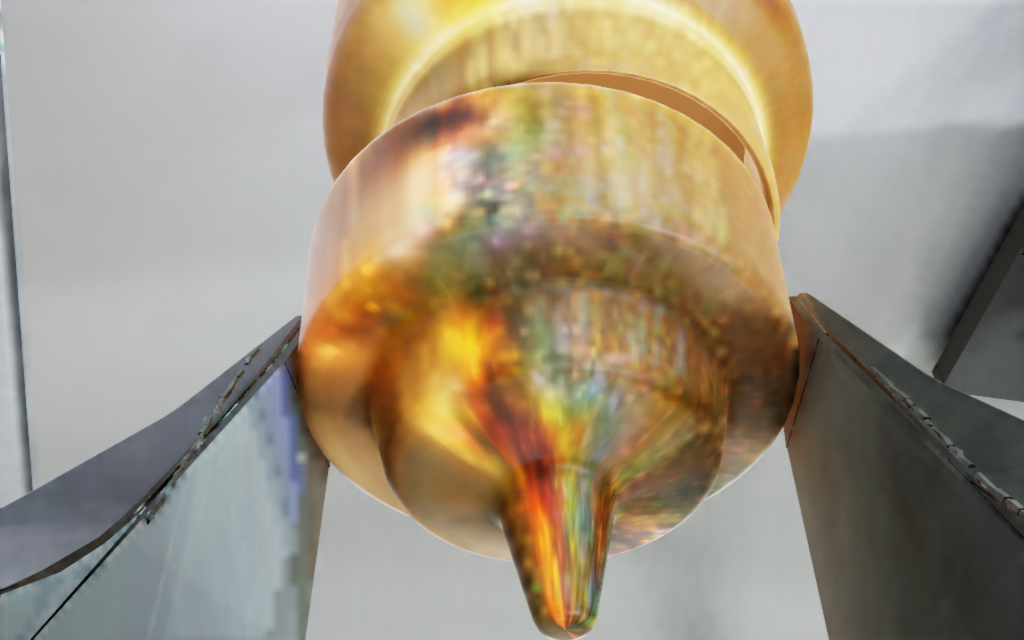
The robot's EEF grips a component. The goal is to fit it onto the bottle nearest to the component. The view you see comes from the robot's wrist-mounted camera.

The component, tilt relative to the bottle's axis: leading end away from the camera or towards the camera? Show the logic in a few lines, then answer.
If it were straight, the component would be seen about 37° from end-on
It's seen about 43° from end-on
Its back end leans 43 - 37 = 6° away from the camera, so its leading end points towards the camera
Answer: Towards
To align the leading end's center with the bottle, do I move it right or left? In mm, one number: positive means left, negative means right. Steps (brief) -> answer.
Leading end at (542, 272), bottle at (579, 244)
Gap along the axis ≈ 4.8 mm
Pushed straight on, it lands at (540, 249)
Its miss has a component of 39.5 px left
Scale that way ≈ 7.87 px/mm
Offset = 39.5 / 7.87 = 5.0 mm
Answer: -5.0
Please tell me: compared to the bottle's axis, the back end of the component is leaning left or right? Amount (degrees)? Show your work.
Leading end at (542, 272)
30 mm back along its center line: (550, 464)
If it were straight, that would be at (554, 444)
The difference has a component of 5.3 px left
At about 9.42 px/mm, that's 5.3 / 9.42 = 0.6 mm
Its back end leans asin(0.6 / 30) = 1° that way, so its leading end points right
Answer: Left, 1°
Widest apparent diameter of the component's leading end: 464 px
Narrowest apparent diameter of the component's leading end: 339 px
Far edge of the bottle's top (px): (591, 392)
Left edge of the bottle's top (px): (379, 263)
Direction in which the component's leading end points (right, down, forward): [-0.01, -0.71, 0.70]
